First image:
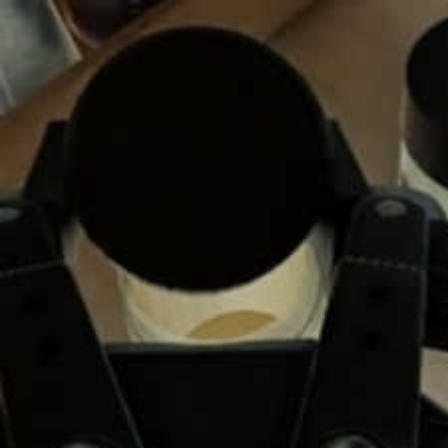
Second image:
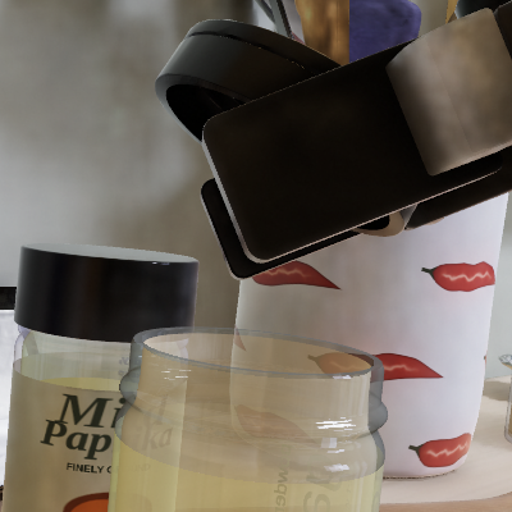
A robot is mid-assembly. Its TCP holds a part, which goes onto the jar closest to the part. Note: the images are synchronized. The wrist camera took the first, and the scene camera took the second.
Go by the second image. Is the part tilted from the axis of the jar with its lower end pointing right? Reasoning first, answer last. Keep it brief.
Lower end at (274, 161)
10 mm back along its center line: (303, 113)
If it were straight, that would be at (280, 103)
The difference has a component of 24.7 px right
At about 5.75 px/mm, that's 24.7 / 5.75 = 4.3 mm
Its rear end leans asin(4.3 / 10) = 25° that way, so its lower end points left
So: No

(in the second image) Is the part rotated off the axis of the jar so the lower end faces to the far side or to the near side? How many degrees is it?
12 degrees to the near side
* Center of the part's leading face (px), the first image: (196, 163)
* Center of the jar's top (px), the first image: (216, 252)
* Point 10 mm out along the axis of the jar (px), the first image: (210, 228)
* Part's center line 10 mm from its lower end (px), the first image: (199, 152)
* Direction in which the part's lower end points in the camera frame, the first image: [-0.08, 0.30, 0.95]
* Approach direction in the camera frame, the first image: [0.10, 0.69, 0.72]
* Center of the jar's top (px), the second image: (256, 347)
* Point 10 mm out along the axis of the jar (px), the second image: (262, 292)
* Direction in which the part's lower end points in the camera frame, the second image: [-0.53, 0.85, -0.06]
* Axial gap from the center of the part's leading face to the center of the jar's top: 33.3 mm
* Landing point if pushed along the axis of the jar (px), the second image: (255, 347)
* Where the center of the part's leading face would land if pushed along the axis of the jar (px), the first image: (215, 252)

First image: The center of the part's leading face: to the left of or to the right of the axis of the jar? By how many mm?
0.0 mm

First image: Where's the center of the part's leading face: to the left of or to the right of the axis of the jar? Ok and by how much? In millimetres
0.0 mm
